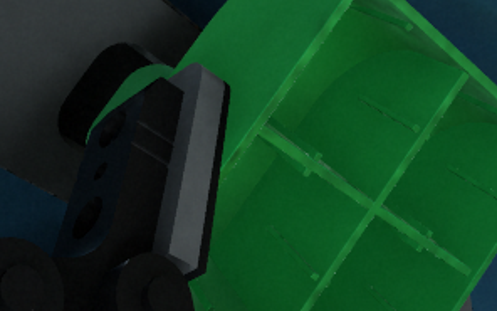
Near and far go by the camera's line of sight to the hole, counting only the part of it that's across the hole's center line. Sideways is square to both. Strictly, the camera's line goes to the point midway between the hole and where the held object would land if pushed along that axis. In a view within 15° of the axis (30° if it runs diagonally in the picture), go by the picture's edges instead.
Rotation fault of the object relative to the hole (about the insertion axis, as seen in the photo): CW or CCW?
CCW
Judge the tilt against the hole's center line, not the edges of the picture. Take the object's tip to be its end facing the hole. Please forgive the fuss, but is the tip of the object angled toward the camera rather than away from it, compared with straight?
No
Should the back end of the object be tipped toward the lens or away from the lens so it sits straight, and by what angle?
Away from the lens, 6.7°
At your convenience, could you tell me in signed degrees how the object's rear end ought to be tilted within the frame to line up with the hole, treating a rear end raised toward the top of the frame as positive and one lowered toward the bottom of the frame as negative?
+6.5°
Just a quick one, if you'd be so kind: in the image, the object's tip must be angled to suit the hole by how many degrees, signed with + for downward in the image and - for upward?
+6.5°
